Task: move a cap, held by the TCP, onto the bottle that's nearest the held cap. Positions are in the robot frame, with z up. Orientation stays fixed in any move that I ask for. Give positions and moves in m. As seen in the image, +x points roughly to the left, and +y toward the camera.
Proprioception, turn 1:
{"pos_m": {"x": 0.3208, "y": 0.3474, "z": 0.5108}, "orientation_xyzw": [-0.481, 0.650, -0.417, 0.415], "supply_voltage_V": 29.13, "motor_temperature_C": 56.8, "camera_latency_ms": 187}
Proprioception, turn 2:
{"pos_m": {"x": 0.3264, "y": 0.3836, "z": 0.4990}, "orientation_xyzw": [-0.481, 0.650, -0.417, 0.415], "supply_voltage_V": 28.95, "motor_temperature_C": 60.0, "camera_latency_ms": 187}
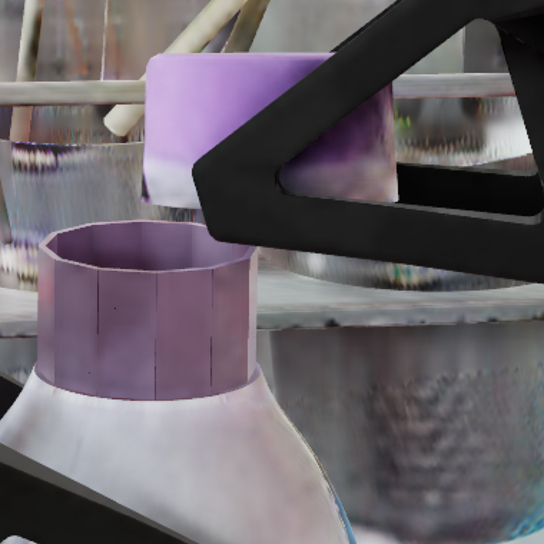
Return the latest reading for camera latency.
187 ms
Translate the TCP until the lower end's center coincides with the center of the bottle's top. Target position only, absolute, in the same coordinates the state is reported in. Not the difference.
{"x": 0.3488, "y": 0.3752, "z": 0.4887}
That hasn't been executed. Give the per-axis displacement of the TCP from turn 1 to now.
{"x": 0.0056, "y": 0.0362, "z": -0.0118}
